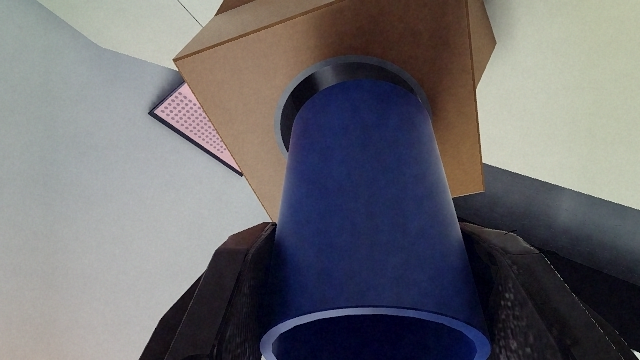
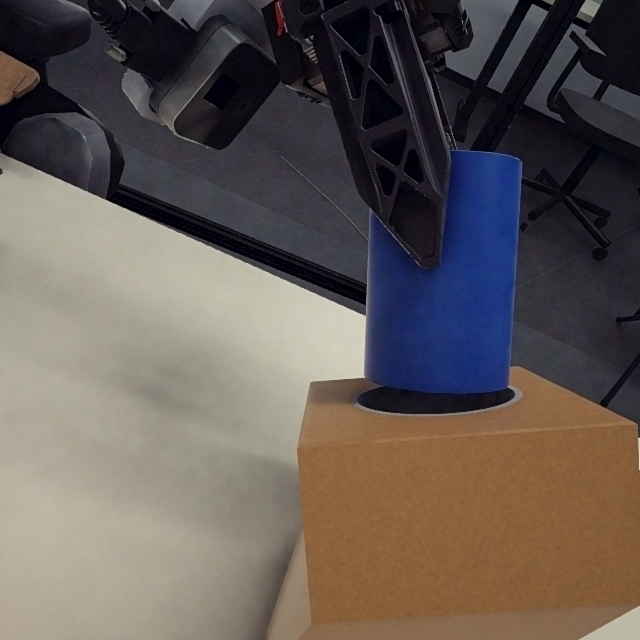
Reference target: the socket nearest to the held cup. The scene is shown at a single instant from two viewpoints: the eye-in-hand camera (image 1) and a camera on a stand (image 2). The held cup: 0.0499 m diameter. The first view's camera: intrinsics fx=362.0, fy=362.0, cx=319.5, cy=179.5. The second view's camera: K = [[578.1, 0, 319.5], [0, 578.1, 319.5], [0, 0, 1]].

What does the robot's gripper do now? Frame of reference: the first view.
Tilt the held cup's back end 6.2 degrees closer to the camera, pivoting on its leading end. Shift the held cup 3.2 mm left. Then push it straight in.
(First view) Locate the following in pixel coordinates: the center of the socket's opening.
(351, 132)
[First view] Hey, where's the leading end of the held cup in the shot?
(360, 140)
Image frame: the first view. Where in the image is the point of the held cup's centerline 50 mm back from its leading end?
(366, 261)
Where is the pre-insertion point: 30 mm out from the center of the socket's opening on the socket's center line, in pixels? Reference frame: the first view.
(351, 184)
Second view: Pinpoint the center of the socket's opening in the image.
(434, 395)
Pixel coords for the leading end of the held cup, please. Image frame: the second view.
(434, 378)
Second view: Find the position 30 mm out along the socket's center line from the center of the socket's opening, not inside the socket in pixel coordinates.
(428, 309)
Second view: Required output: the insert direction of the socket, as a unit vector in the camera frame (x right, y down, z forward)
[0.08, 0.99, 0.08]
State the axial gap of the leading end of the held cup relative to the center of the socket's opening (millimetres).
5.1 mm
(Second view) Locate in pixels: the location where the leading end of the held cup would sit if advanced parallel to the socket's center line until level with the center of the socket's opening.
(435, 393)
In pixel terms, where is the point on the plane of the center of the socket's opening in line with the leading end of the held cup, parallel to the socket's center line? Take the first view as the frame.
(360, 132)
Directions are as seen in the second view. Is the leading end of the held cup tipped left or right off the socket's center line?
left
